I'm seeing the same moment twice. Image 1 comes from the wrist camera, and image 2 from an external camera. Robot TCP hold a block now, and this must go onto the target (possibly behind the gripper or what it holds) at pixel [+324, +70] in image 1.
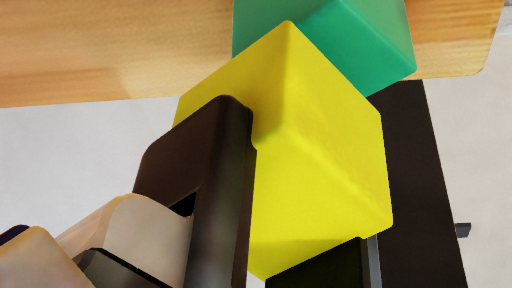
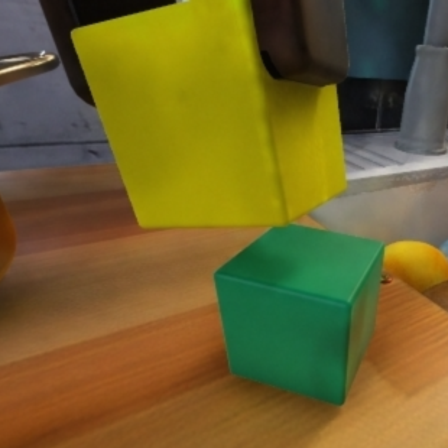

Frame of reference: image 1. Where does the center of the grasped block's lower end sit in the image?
(279, 104)
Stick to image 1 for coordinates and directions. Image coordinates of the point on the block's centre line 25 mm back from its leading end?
(273, 198)
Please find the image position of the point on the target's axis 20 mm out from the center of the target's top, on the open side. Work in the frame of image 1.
(331, 147)
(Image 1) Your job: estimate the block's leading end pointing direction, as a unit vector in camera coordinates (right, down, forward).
[0.07, -0.69, 0.72]
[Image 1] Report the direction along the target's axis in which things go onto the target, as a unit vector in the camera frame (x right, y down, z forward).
[0.00, -0.83, 0.56]
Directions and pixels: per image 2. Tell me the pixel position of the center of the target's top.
(308, 254)
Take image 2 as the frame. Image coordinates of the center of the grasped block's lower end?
(255, 208)
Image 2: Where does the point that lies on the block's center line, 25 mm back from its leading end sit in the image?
(223, 59)
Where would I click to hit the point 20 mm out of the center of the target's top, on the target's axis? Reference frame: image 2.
(307, 162)
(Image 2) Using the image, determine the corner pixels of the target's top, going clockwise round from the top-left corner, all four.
(210, 271), (279, 219), (385, 240), (349, 304)
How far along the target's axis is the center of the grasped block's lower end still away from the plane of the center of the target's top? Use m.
0.011 m
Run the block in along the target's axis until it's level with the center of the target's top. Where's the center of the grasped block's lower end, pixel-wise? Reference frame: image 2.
(260, 258)
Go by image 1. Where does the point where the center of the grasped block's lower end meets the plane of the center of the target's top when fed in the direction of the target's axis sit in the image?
(278, 62)
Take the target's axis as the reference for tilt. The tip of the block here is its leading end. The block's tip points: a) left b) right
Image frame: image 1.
b
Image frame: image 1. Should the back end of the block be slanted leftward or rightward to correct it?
It should be slanted rightward.
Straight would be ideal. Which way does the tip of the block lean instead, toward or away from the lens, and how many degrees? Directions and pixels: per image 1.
Away from the lens, 13°
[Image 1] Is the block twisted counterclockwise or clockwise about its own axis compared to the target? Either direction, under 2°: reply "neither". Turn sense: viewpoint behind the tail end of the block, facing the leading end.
neither
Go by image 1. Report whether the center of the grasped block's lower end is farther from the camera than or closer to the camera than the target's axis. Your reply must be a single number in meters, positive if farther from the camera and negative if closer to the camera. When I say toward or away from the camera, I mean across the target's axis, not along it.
-0.003
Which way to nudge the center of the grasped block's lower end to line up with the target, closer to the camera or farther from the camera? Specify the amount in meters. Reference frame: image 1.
Farther, 0.003 m
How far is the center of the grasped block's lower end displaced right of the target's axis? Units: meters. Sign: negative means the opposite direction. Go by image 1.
-0.010
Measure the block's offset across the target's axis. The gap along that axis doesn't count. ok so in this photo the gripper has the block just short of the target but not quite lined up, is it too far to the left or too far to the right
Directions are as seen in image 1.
too far to the left
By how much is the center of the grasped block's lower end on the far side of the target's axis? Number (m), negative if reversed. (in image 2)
-0.001
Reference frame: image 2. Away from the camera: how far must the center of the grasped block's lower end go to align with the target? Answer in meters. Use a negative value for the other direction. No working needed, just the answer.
0.001
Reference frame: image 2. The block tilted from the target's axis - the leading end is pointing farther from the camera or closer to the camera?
Closer
